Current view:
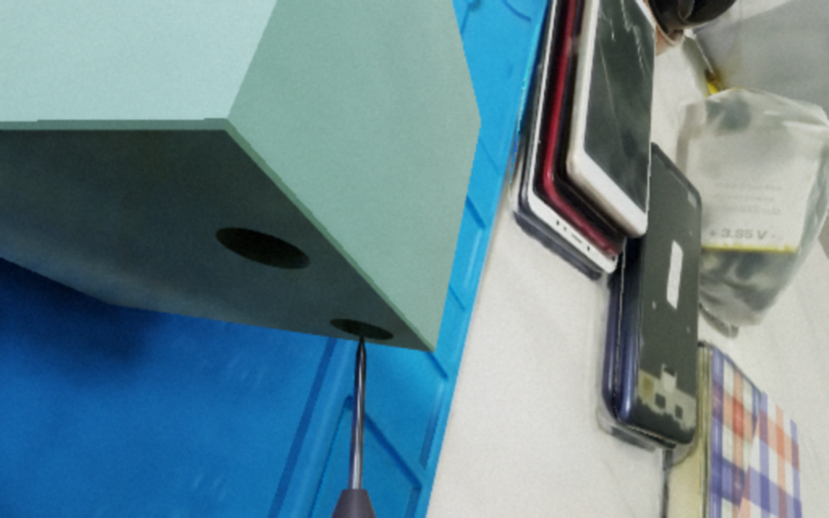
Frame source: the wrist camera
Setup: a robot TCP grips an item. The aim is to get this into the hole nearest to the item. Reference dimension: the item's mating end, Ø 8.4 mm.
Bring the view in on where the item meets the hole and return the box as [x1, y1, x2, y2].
[210, 250, 470, 510]
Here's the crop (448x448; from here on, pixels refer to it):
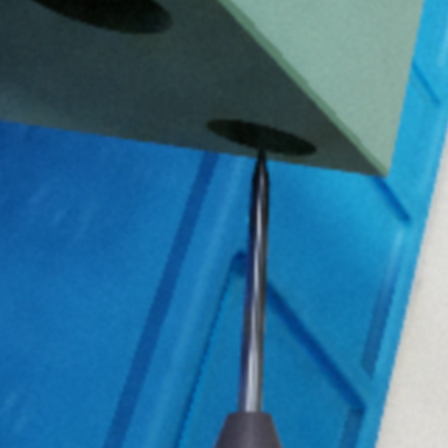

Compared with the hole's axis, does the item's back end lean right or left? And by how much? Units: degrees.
11° right

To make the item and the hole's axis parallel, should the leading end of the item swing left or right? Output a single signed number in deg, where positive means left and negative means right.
-11

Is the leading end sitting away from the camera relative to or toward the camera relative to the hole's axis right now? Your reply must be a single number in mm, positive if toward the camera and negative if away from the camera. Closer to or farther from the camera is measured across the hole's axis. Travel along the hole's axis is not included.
-2

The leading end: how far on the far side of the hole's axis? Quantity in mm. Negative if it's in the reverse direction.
+2

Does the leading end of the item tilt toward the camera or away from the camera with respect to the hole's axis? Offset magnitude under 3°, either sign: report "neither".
away

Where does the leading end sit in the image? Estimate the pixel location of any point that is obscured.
(261, 150)

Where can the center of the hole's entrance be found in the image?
(261, 138)

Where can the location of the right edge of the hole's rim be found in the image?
(316, 151)

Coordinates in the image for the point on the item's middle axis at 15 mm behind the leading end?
(254, 307)

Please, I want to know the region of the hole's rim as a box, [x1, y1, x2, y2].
[205, 119, 316, 155]

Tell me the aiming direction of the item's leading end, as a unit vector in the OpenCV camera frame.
[-0.02, -0.81, 0.58]

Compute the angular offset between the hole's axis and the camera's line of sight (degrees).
77

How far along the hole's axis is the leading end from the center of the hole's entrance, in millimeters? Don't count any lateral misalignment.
1 mm

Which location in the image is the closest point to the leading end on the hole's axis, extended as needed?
(259, 145)

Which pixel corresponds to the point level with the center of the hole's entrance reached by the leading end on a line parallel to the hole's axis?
(263, 142)
